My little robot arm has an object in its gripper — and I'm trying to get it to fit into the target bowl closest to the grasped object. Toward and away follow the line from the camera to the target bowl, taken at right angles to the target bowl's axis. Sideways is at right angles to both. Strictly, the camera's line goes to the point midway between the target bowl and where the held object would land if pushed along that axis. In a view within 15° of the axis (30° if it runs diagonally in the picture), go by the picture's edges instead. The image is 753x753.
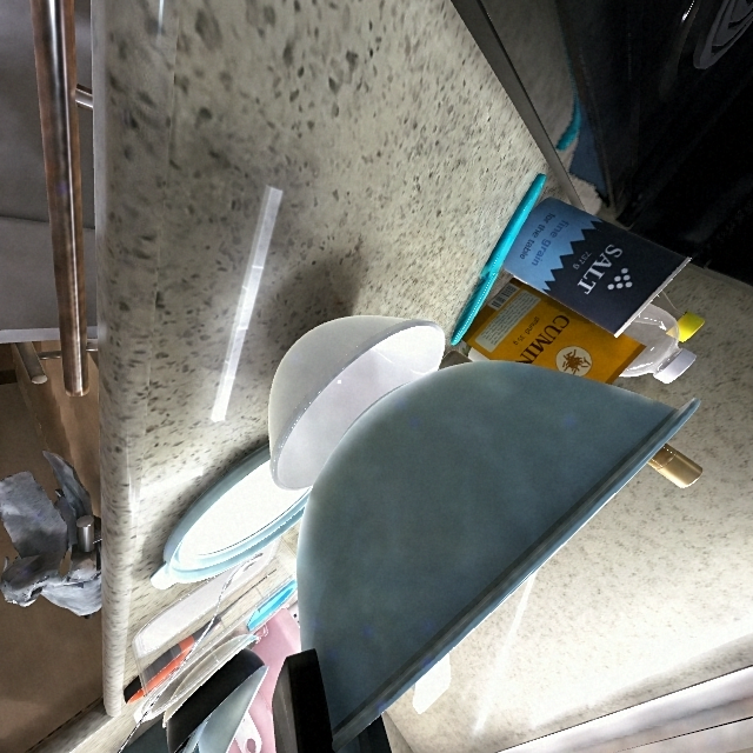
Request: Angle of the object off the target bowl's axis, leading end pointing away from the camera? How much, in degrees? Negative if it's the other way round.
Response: 11
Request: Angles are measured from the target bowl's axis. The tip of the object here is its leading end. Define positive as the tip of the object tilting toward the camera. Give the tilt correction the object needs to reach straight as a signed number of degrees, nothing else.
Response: 11
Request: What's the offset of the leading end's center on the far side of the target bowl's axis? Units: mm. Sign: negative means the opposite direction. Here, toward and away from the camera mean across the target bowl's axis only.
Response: -5
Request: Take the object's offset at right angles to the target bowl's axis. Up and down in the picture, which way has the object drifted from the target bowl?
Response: Up
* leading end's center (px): (393, 434)
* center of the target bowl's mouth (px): (368, 412)
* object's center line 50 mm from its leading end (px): (457, 509)
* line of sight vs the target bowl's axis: 70°
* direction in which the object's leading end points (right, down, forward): [-0.57, -0.60, 0.57]
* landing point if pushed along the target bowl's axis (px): (367, 409)
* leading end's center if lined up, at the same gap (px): (393, 438)
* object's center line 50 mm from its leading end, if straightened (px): (463, 504)
